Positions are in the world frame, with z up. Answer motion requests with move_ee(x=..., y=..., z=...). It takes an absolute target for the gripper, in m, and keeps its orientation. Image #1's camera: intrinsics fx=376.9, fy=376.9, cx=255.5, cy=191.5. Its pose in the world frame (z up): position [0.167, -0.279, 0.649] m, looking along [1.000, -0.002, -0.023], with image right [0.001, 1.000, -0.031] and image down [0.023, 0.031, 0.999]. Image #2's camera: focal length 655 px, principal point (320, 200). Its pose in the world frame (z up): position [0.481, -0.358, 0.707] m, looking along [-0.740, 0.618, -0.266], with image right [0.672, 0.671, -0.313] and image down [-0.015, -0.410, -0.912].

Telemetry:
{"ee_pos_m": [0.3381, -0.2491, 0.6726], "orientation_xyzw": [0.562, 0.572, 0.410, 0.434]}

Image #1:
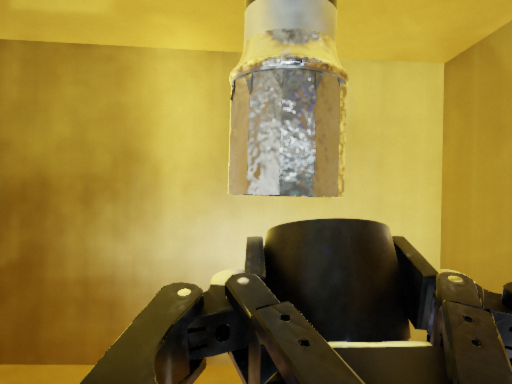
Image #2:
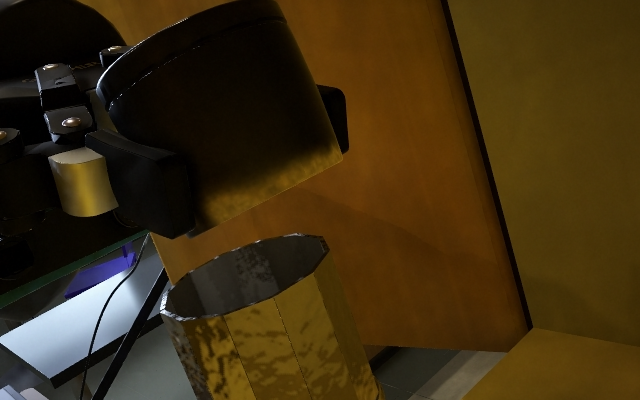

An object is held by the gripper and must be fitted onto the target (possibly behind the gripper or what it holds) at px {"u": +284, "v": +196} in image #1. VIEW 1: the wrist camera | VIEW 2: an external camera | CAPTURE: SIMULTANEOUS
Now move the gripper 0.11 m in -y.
move_ee(x=0.3381, y=-0.3591, z=0.6726)
